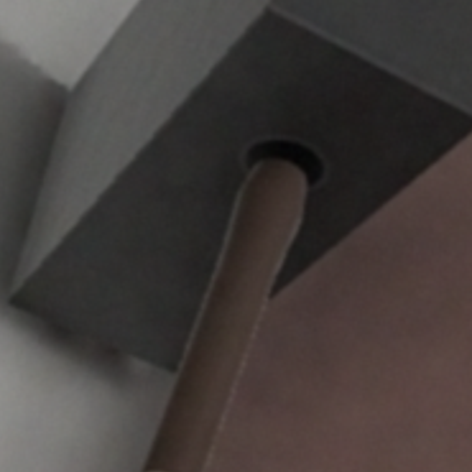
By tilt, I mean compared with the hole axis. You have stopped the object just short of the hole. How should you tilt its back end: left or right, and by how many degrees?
Right, 7°
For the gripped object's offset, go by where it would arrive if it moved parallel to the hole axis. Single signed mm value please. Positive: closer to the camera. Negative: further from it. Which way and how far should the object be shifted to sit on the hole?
-3.2
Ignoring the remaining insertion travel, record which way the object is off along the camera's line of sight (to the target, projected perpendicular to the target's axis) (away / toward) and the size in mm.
Toward, 3.2 mm
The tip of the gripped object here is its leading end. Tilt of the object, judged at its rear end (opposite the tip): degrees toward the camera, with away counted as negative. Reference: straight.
2°
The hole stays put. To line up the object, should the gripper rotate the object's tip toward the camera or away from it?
Rotate the tip 2° toward the camera.
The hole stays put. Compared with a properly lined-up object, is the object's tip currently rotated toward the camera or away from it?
The tip is rotated 2° away from the camera.
